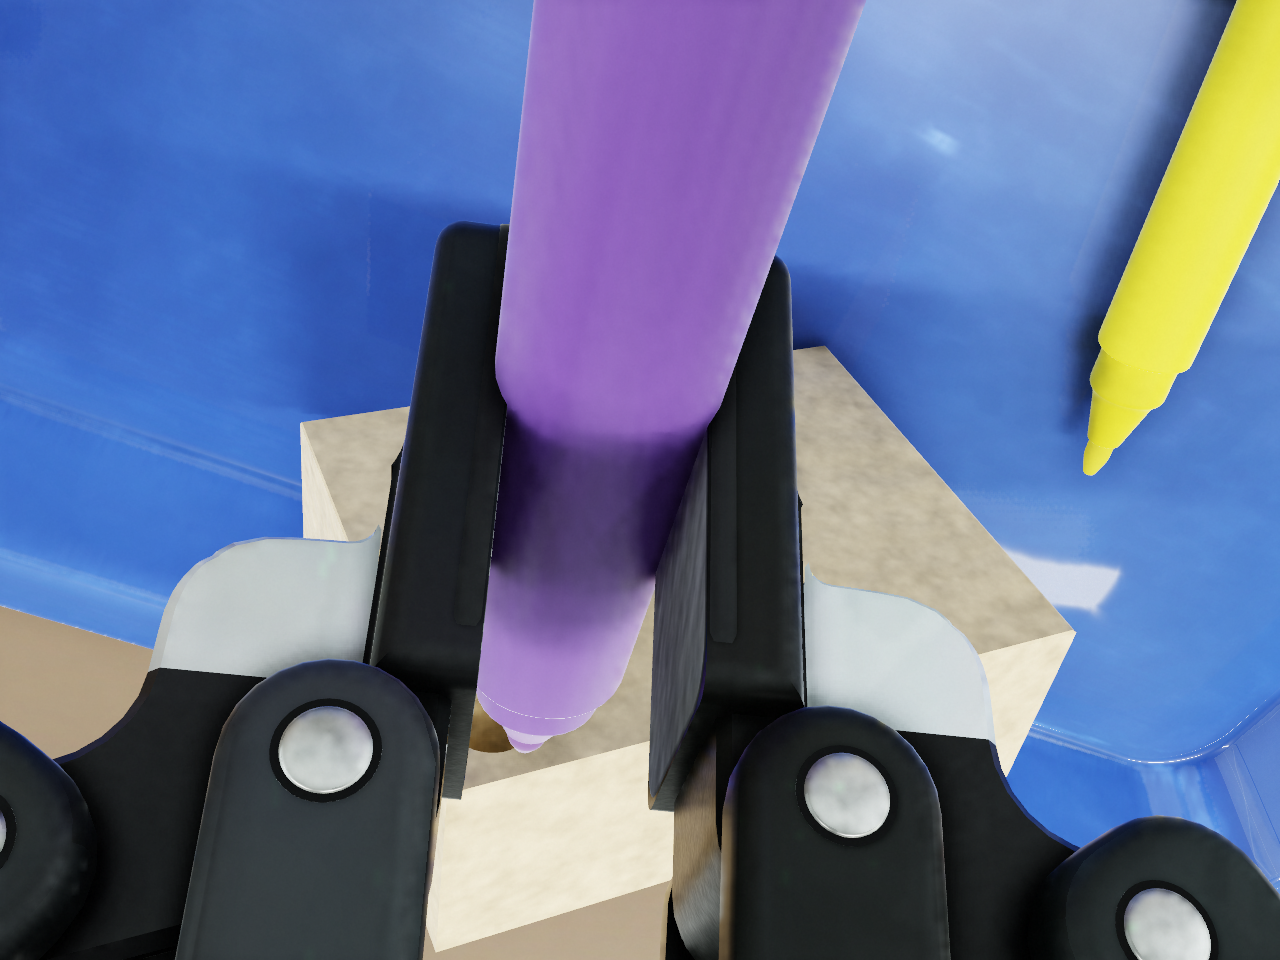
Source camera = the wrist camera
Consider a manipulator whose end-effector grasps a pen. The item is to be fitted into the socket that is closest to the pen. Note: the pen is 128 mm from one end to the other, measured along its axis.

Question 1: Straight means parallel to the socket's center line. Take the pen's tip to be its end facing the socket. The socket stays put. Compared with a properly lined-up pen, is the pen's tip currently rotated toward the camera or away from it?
The tip is rotated 19° away from the camera.

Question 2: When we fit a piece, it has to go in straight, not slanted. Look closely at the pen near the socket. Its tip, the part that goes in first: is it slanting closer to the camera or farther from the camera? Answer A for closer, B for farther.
B

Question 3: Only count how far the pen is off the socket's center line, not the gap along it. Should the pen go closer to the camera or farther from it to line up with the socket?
Farther

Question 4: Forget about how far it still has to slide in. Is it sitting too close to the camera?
Yes

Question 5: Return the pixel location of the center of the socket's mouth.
[490, 725]

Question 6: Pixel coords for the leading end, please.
[523, 746]

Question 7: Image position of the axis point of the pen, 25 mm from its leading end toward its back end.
[544, 657]

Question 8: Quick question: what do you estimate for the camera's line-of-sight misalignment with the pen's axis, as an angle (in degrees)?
21 degrees

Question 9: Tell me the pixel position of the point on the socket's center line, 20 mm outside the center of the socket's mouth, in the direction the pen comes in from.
[501, 607]

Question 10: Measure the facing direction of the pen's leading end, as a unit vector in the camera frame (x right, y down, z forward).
[-0.15, 0.52, 0.84]

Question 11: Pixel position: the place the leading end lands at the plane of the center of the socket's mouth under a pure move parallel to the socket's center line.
[520, 771]

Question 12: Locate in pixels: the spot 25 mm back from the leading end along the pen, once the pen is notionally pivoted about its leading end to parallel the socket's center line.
[543, 590]
